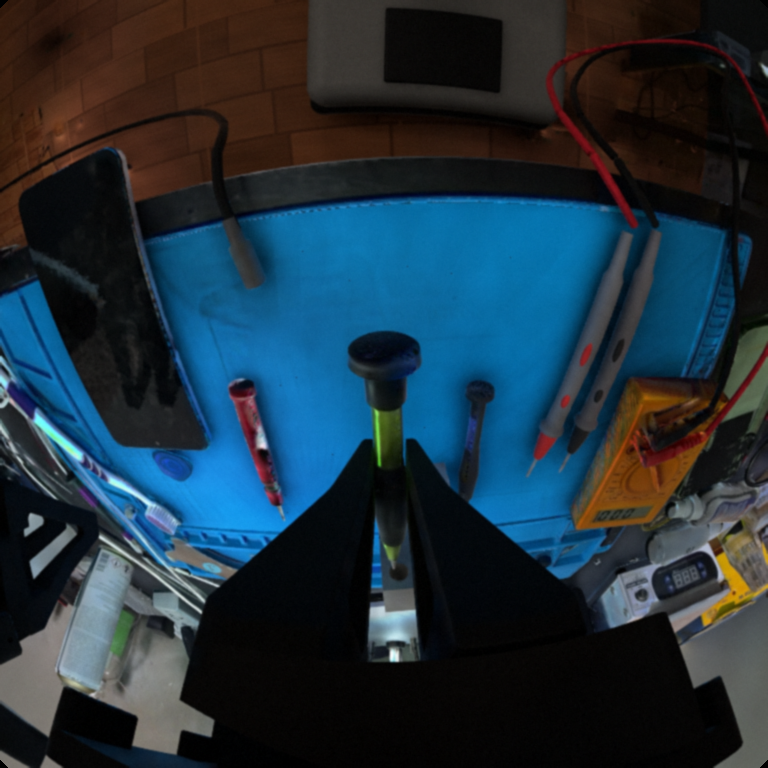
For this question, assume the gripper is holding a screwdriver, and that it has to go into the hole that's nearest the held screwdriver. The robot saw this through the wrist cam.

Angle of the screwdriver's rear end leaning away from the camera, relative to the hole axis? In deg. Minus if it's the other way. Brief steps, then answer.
If it were straight, the screwdriver would be seen about 26° from end-on
It's seen about 27° from end-on
Its rear end leans 27 - 26 = 1° away from the camera, so its leading end points towards the camera
Answer: 1

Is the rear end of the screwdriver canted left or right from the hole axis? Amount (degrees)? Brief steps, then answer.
Leading end at (394,568)
50 mm back along its center line: (390,502)
If it were straight, that would be at (390,504)
The difference has a component of 0.5 px right
At about 2.96 px/mm, that's 0.5 / 2.96 = 0.2 mm
Its rear end leans asin(0.2 / 50) = 0° that way
Answer: 0°

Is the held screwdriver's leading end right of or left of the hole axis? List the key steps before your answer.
Leading end at (394,568), hole at (398,571)
Gap along the axis ≈ 3.2 mm
Pushed straight in, it lands at (394,571)
Its miss has a component of 4.6 px left
Scale that way ≈ 2.24 px/mm
Offset = 4.6 / 2.24 = 2.1 mm
Answer: left

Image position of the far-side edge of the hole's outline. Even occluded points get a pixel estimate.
(398,563)

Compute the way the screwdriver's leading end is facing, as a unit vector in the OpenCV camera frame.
[0.04, 0.82, 0.57]

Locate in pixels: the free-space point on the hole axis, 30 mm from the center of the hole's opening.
(397,539)
